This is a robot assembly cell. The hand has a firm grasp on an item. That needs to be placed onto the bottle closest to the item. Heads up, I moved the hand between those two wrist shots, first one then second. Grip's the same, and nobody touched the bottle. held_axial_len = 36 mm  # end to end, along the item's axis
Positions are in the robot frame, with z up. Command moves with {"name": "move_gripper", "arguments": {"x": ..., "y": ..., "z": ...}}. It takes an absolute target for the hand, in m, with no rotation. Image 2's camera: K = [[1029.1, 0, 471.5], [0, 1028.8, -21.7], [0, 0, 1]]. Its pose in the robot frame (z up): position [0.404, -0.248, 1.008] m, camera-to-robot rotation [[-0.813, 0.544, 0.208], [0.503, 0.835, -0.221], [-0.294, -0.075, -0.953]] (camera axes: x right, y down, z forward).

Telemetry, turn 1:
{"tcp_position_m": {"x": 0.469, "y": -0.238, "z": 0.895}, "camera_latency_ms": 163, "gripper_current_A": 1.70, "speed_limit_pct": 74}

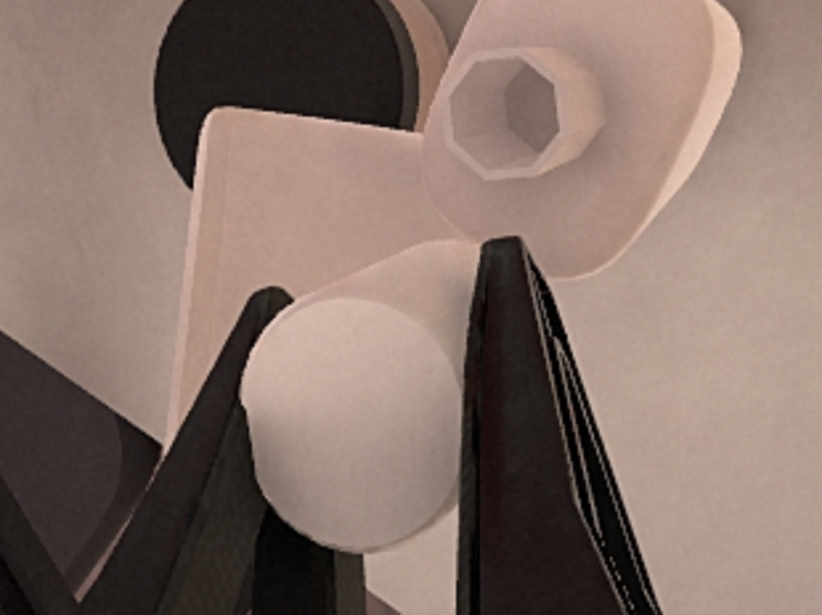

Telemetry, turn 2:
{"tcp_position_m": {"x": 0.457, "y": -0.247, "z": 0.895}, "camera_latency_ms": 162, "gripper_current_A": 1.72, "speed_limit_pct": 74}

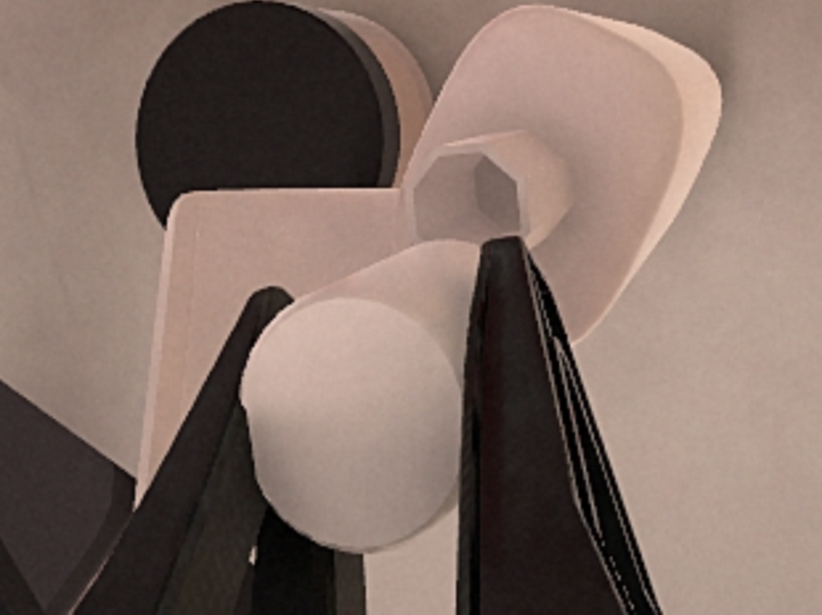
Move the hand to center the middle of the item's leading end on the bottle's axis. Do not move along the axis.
{"name": "move_gripper", "arguments": {"x": 0.453, "y": -0.261, "z": 0.895}}
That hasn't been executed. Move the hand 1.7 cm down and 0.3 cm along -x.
{"name": "move_gripper", "arguments": {"x": 0.454, "y": -0.247, "z": 0.878}}
